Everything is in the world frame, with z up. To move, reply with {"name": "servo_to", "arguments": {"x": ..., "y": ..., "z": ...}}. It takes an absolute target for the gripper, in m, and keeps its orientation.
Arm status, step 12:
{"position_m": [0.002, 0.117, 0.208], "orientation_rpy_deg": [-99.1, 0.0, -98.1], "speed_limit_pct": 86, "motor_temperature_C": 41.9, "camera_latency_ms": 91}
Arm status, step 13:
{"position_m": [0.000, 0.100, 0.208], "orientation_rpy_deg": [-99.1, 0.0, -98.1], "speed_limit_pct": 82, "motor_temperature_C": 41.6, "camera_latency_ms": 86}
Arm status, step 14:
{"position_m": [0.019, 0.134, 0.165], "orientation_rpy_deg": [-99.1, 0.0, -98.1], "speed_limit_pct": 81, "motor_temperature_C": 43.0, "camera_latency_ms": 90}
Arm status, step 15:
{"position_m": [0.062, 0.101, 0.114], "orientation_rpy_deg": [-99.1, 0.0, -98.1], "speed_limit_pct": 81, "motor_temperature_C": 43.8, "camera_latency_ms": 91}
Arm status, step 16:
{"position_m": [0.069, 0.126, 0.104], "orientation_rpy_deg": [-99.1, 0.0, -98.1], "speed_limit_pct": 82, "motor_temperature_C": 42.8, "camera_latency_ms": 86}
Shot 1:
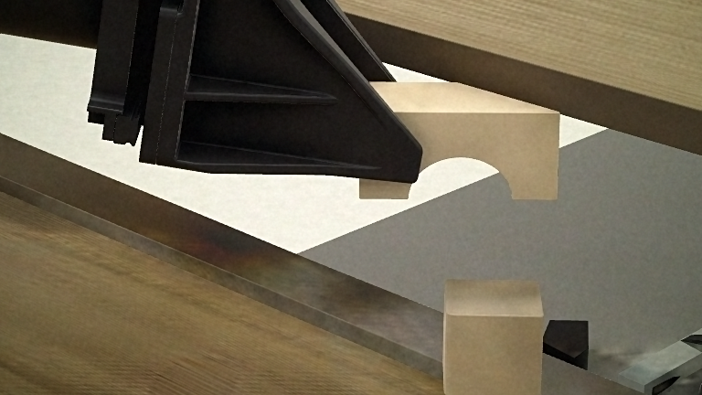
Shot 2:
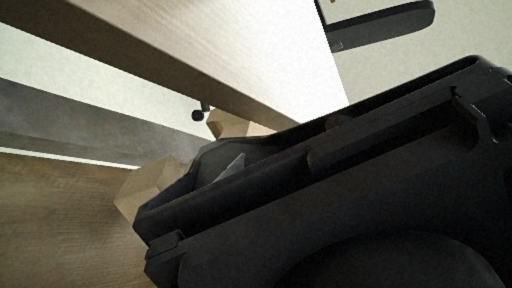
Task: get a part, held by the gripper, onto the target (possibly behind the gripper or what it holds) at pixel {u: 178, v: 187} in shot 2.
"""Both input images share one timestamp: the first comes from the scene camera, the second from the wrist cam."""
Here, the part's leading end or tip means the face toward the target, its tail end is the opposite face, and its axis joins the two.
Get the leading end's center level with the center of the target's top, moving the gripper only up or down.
{"name": "servo_to", "arguments": {"x": 0.069, "y": 0.126, "z": 0.071}}
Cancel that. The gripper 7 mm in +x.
{"name": "servo_to", "arguments": {"x": 0.076, "y": 0.126, "z": 0.104}}
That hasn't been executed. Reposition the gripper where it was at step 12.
{"name": "servo_to", "arguments": {"x": 0.002, "y": 0.117, "z": 0.208}}
